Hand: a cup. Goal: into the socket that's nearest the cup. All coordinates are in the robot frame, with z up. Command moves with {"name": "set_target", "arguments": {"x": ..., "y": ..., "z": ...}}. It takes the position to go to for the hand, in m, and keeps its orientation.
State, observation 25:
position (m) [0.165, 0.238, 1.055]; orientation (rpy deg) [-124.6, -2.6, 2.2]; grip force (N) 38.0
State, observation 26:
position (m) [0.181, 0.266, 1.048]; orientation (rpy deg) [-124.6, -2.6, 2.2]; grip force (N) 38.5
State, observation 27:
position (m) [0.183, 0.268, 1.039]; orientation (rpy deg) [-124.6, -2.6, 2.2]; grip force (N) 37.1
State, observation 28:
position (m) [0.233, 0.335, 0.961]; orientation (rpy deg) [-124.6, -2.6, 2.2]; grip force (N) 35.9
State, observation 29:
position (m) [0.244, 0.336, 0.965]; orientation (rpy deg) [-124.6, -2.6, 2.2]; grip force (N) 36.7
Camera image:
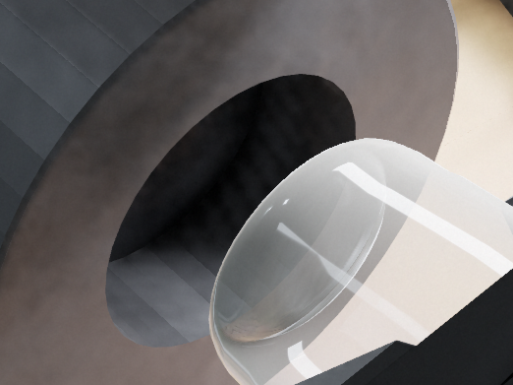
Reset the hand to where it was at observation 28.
{"name": "set_target", "arguments": {"x": 0.233, "y": 0.335, "z": 0.961}}
